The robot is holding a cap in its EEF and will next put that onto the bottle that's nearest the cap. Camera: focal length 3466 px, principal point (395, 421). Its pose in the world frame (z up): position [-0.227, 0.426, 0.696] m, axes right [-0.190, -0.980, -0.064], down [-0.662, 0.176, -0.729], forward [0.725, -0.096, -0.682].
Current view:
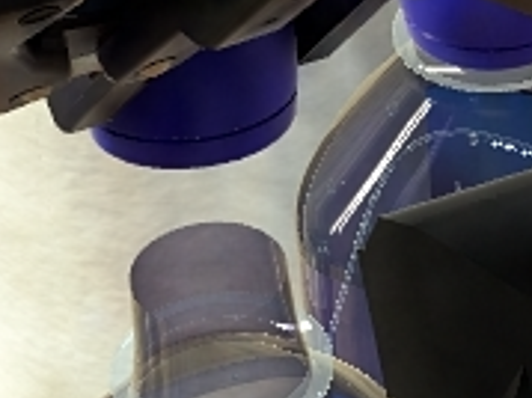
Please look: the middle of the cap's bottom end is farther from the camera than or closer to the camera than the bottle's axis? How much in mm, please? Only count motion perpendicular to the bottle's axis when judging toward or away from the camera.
3.2 mm farther
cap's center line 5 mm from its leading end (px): (189, 90)
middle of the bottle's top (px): (208, 272)
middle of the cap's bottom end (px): (193, 122)

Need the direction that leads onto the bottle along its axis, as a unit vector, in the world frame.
[0.00, 0.00, -1.00]
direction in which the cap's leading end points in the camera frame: [0.07, 0.85, 0.53]

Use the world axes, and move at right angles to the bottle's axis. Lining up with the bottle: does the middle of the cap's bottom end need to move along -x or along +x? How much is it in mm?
3.2 mm -x

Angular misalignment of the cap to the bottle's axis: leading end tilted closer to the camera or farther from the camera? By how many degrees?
11.0° closer

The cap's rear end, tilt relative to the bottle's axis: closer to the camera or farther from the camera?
farther
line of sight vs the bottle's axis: 49.8°
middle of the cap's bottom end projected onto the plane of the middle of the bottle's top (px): (211, 257)
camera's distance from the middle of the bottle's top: 49.9 cm

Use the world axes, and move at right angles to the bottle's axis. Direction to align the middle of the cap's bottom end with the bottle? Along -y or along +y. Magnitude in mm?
0.9 mm +y

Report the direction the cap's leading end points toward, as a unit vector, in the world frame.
[-0.19, 0.03, -0.98]
